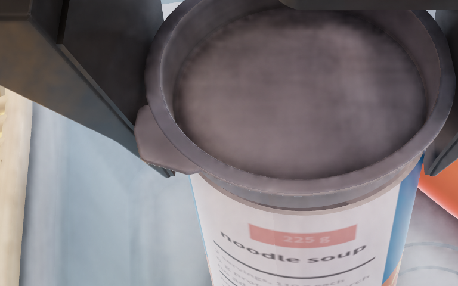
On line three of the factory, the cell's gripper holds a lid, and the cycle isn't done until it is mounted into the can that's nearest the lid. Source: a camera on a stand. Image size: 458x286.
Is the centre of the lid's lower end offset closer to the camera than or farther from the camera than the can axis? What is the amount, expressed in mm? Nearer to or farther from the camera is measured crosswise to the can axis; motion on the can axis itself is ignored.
5.1 mm closer

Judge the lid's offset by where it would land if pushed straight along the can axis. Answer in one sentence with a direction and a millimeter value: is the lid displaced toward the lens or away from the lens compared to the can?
It is displaced 5.1 mm toward the lens.

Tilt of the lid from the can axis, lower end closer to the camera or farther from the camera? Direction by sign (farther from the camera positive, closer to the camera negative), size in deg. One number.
5

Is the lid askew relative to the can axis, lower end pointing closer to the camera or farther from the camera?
farther

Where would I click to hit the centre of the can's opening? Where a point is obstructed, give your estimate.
(303, 110)

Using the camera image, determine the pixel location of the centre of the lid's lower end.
(300, 95)

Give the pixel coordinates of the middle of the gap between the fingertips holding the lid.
(295, 153)

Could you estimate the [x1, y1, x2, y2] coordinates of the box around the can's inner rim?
[182, 32, 425, 211]

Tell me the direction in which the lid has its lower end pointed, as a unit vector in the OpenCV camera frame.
[0.00, 0.60, 0.80]

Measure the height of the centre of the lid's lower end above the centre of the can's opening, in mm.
10.4

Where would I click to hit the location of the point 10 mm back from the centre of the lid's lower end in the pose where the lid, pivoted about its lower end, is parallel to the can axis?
(300, 63)

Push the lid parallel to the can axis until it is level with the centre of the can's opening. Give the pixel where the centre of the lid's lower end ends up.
(300, 125)
